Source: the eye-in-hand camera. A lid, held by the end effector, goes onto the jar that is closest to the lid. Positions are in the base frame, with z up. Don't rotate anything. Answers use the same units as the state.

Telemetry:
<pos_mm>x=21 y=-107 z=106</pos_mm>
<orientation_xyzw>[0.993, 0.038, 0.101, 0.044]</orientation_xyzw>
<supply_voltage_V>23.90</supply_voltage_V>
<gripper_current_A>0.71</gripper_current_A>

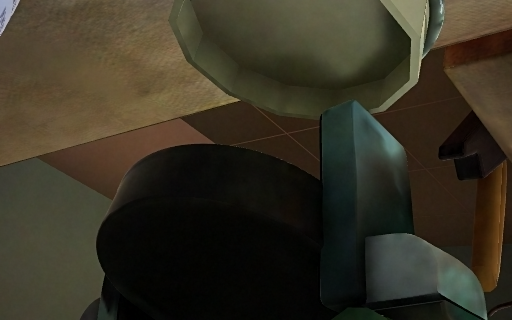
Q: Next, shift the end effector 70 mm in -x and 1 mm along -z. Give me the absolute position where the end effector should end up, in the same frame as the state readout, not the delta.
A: x=-49 y=-107 z=105
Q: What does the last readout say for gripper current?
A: 0.71 A
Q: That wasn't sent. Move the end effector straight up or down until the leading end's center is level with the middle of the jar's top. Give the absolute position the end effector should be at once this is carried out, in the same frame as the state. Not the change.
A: x=21 y=-107 z=81
